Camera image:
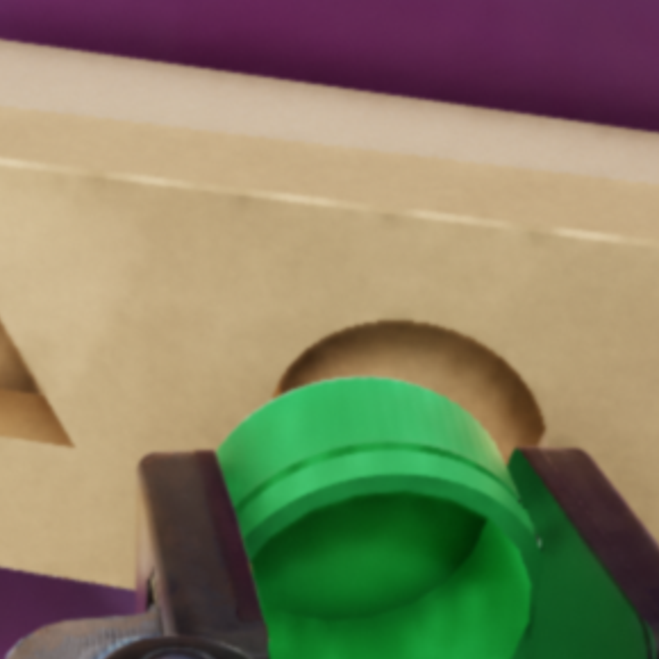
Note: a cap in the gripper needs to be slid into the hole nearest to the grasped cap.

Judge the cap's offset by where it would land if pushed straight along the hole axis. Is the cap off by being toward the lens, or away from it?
Toward the lens, 14.5 mm.

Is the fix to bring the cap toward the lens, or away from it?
Away from the lens, 14.5 mm.

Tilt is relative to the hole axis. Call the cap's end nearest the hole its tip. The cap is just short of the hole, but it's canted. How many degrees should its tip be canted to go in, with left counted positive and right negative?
-17°

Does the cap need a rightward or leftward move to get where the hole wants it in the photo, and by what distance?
Rightward, 4.7 mm
